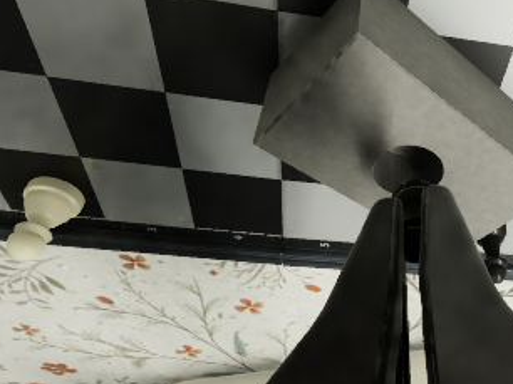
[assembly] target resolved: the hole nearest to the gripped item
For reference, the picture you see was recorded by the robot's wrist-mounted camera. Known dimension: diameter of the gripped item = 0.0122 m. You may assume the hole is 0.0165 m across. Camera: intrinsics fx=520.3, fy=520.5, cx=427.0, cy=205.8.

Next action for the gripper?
Swing the gripped item's back end 28° further from the camera, pivoting on its leading end. Shift the gripped item 2 mm to the left. Then push it straight in.
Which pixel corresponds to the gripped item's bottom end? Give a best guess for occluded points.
[417, 205]
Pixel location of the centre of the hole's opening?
[408, 171]
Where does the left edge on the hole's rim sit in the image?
[372, 172]
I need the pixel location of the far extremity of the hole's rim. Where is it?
[409, 196]
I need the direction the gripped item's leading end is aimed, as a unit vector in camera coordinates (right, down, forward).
[-0.01, -0.36, 0.93]
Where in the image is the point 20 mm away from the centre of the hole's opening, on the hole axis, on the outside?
[409, 240]
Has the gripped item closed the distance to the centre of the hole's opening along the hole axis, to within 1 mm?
no
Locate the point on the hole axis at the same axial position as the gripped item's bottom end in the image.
[408, 204]
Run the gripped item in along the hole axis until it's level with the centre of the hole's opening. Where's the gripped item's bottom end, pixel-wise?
[416, 173]
